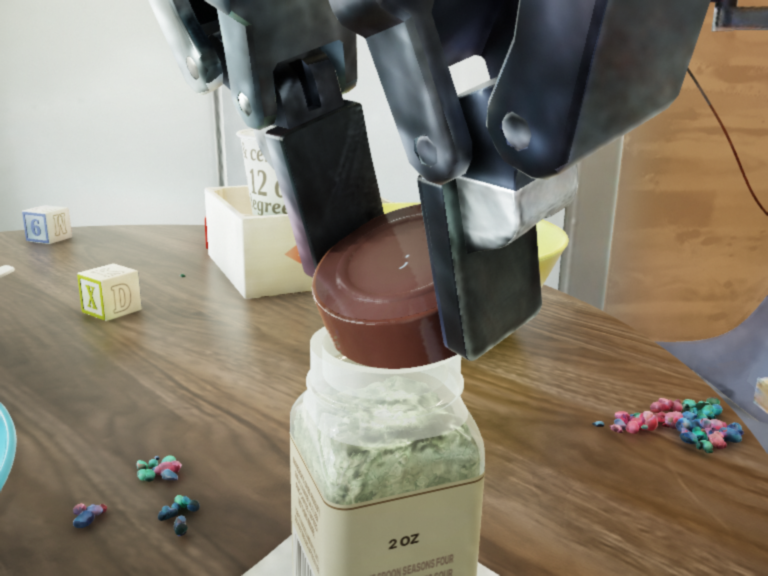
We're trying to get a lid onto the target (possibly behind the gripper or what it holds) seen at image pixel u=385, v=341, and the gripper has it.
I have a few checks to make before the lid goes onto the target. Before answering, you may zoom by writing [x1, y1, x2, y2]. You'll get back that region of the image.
[190, 146, 620, 576]
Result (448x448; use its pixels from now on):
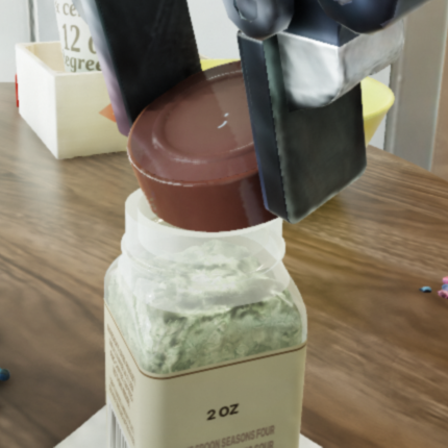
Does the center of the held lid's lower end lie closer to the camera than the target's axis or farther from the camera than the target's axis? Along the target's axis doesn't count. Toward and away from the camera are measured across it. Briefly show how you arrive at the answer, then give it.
Lower end at (241, 160), target at (203, 203)
Gap along the axis ≈ 15.7 mm
Pushed straight on, it lands at (239, 226)
Its miss has a component of 21.9 px closer to the camera
Scale that way ≈ 1.72 px/mm
Offset = 21.9 / 1.72 = 12.7 mm
Answer: Closer
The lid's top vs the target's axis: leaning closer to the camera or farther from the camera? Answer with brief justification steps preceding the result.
If it were straight, the lid would be seen about 71° from end-on
It's seen about 54° from end-on
Its top leans 71 - 54 = 17° closer to the camera, so its lower end points farther from the camera
Answer: Closer
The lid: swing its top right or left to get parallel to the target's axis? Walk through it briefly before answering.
Lower end at (241, 160)
10 mm back along its center line: (229, 122)
If it were straight, that would be at (243, 115)
The difference has a component of 13.9 px left
At about 4.77 px/mm, that's 13.9 / 4.77 = 2.9 mm
Its top leans asin(2.9 / 10) = 17° that way, so its lower end points right
Answer: Right
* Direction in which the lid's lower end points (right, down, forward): [0.28, 0.78, 0.55]
